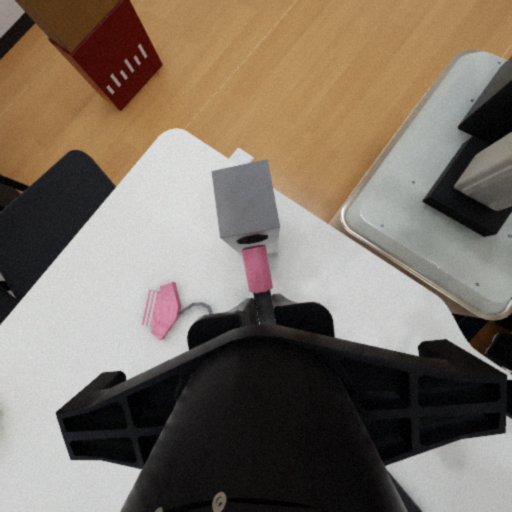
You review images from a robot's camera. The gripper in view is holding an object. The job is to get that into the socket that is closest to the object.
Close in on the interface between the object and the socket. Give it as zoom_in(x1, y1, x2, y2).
zoom_in(190, 190, 330, 330)
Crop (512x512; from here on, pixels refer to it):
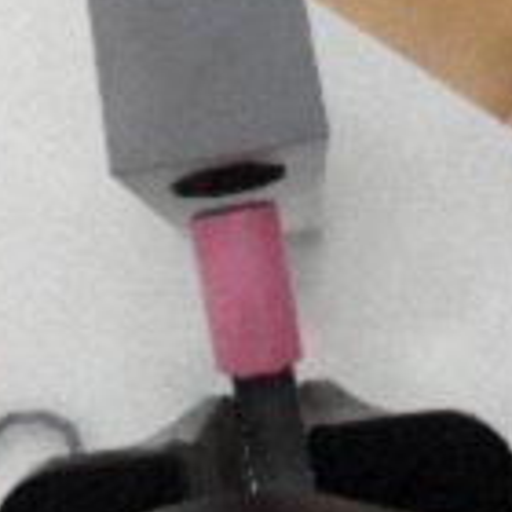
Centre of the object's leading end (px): [232, 207]
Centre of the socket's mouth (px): [227, 181]
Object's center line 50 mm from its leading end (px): [273, 427]
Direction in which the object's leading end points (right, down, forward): [-0.18, -0.98, -0.12]
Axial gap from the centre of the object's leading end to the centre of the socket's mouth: 4.5 mm
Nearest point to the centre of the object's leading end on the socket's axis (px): [231, 202]
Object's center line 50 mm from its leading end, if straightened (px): [270, 446]
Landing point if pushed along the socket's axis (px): [229, 187]
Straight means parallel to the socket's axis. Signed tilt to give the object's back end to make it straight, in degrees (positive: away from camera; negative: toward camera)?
-16°
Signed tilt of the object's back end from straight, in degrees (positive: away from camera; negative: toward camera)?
+16°
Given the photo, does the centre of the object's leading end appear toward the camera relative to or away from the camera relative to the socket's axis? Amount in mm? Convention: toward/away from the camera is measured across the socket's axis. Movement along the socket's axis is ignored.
Unclear from this view: probably between 6.0 mm toward and 7.0 mm away. I'd look again from closer, or from another side.
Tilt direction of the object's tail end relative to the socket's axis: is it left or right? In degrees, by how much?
Right, 1 deg
